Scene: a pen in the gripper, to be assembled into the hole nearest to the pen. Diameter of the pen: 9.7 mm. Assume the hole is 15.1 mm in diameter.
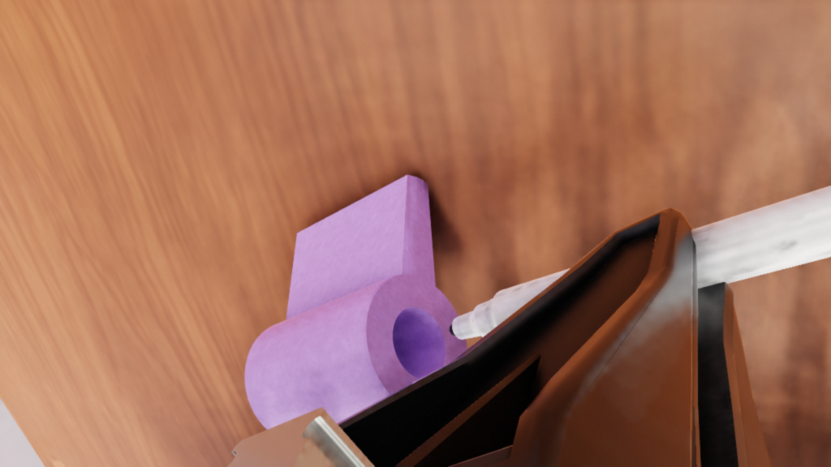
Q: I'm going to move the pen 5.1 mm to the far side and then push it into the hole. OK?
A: Not yet. That move goes the wrong way. Shift the pen 5.1 mm to the near side. Then guide it straight in.

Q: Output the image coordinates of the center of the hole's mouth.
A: [419, 342]

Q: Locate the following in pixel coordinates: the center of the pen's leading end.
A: [451, 330]

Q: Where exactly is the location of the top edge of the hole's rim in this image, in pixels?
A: [409, 307]

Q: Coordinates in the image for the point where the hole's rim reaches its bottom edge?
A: [430, 378]

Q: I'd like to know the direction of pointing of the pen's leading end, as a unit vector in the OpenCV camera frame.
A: [-0.69, 0.29, 0.66]

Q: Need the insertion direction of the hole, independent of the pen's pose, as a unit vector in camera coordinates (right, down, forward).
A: [-0.69, 0.31, 0.66]

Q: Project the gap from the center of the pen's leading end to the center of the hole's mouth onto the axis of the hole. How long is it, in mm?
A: 4.7 mm

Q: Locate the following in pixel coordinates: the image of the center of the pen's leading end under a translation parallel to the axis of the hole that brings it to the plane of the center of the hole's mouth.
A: [435, 335]
